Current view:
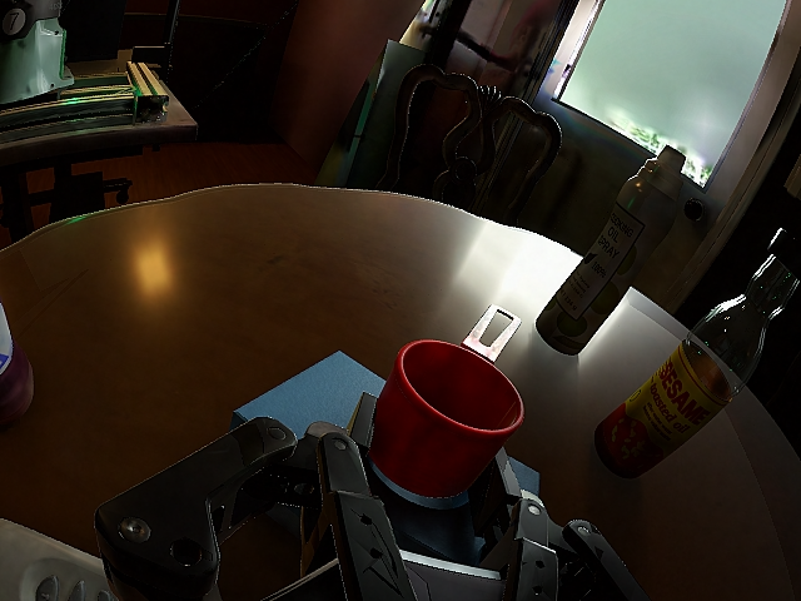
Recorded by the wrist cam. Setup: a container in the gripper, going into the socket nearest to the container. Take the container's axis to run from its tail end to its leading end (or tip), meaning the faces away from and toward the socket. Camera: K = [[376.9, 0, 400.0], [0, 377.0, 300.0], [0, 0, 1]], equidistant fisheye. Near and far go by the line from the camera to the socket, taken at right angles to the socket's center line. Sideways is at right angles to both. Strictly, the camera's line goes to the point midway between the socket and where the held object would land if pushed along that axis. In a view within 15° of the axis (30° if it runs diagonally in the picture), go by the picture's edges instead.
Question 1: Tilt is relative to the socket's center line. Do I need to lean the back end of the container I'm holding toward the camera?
No.

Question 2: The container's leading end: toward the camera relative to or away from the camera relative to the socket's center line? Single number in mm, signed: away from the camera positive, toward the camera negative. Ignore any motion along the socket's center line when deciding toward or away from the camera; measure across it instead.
-7.5

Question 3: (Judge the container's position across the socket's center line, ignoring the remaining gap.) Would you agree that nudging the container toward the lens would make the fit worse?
Yes
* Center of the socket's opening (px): (422, 458)
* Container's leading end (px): (422, 448)
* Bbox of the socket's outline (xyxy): [363, 415, 477, 509]
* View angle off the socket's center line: 53°
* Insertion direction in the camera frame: [-0.42, 0.85, 0.31]
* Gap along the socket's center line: 9.9 mm
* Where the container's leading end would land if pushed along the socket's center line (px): (411, 463)
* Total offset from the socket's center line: 8.0 mm
